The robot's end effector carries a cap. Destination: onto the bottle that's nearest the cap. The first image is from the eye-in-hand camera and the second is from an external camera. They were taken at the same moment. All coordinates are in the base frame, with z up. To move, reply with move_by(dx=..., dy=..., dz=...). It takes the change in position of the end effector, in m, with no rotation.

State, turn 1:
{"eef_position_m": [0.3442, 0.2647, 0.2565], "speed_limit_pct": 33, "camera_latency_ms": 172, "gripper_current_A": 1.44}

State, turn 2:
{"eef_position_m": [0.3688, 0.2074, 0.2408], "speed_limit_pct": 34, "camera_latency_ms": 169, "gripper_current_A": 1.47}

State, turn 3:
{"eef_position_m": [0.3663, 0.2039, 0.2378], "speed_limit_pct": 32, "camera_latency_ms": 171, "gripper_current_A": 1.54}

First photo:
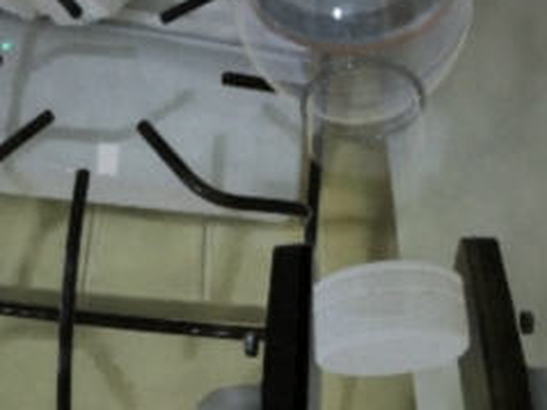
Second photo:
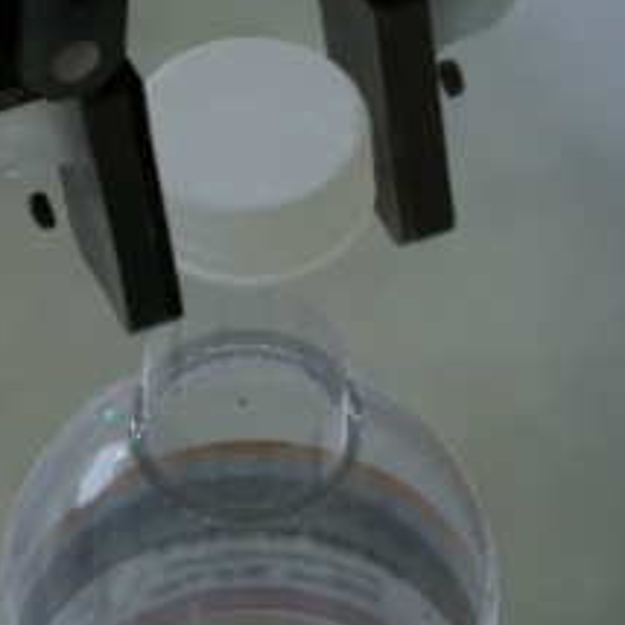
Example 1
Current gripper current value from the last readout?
1.54 A

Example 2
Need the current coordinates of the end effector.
[0.3663, 0.2039, 0.2378]

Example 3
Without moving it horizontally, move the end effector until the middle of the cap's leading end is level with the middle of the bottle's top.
move_by(dx=0.0000, dy=0.0000, dz=-0.0434)

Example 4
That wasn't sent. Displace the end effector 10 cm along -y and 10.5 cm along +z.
move_by(dx=0.0000, dy=-0.1000, dz=0.1050)
